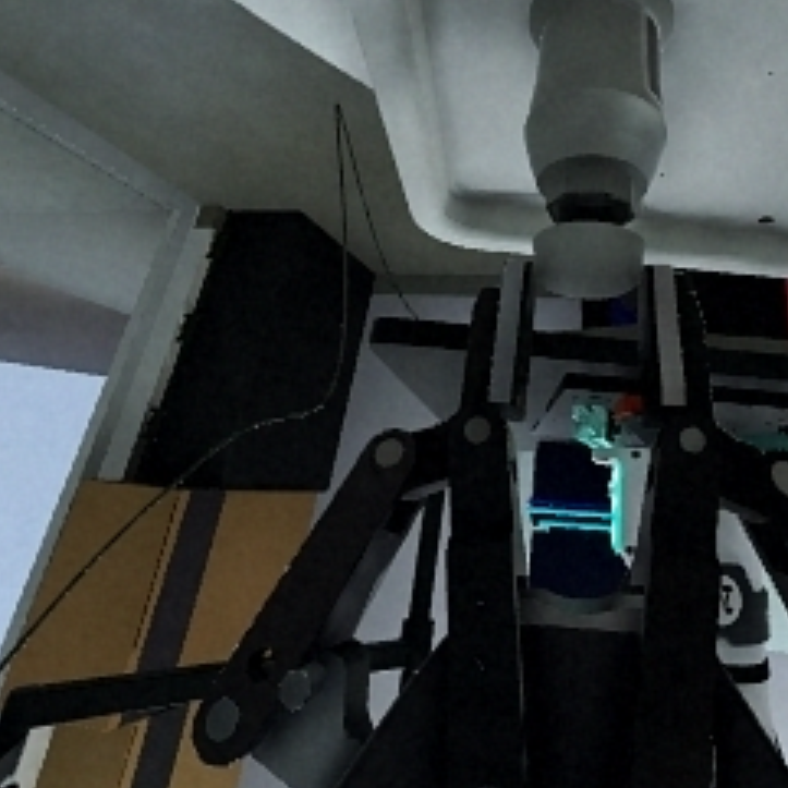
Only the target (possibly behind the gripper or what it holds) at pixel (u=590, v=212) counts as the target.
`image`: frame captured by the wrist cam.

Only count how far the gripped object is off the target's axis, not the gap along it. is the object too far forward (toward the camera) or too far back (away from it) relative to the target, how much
too far back, 3.2 mm

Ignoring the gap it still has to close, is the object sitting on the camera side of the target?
No
